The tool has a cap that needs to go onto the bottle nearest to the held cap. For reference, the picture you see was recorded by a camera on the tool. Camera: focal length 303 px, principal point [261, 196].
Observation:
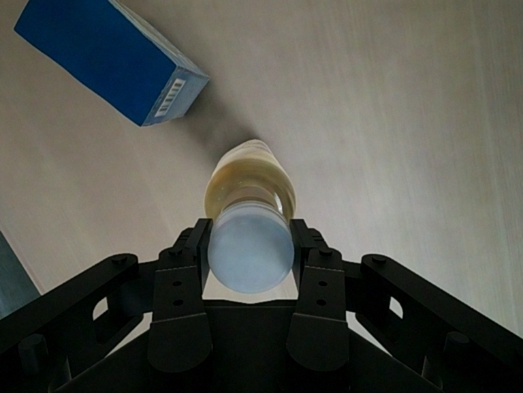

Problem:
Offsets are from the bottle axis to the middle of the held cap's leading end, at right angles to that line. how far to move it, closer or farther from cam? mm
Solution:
closer, 2.3 mm

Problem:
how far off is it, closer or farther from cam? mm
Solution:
farther, 2.3 mm

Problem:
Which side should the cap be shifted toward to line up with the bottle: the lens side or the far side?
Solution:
the lens side
